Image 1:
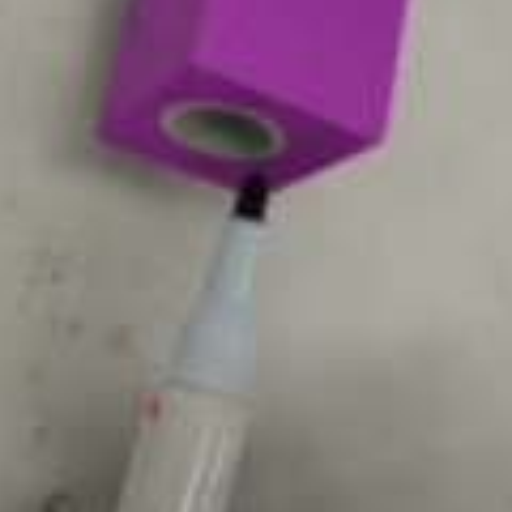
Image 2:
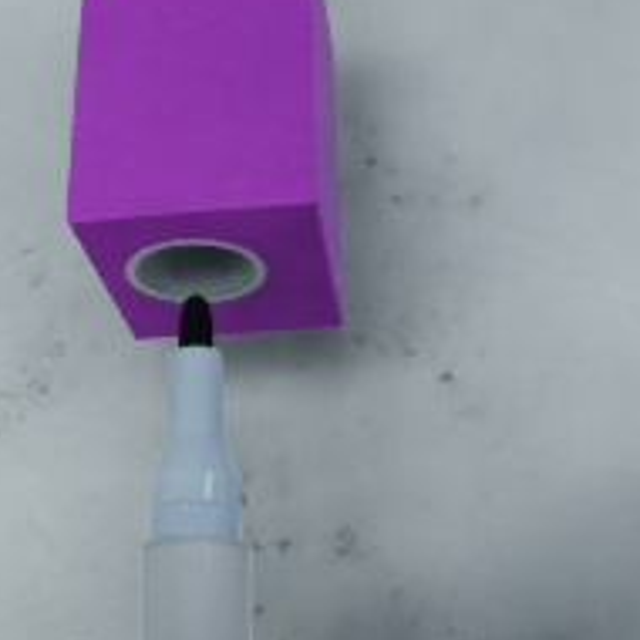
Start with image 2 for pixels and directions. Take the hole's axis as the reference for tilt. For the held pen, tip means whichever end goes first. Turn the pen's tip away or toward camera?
away
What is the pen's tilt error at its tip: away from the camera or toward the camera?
The tip is off by 6° toward the camera.
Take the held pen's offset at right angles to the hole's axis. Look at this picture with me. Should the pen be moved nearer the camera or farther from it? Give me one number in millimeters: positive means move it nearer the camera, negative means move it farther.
-10.7 mm
